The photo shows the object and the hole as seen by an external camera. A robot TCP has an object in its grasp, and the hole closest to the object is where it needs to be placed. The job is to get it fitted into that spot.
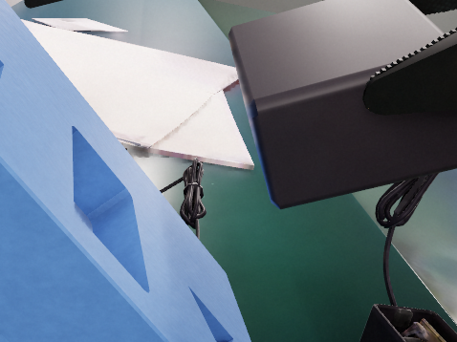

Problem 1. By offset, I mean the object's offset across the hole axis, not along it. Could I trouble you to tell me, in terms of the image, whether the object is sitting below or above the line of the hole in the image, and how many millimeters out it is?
Below, 1 mm

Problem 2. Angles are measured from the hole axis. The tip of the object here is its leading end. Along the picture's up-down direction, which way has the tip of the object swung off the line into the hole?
Upward

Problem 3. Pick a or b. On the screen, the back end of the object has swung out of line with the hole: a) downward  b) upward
a

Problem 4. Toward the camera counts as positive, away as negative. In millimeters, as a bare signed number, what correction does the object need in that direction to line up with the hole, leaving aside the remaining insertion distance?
-3
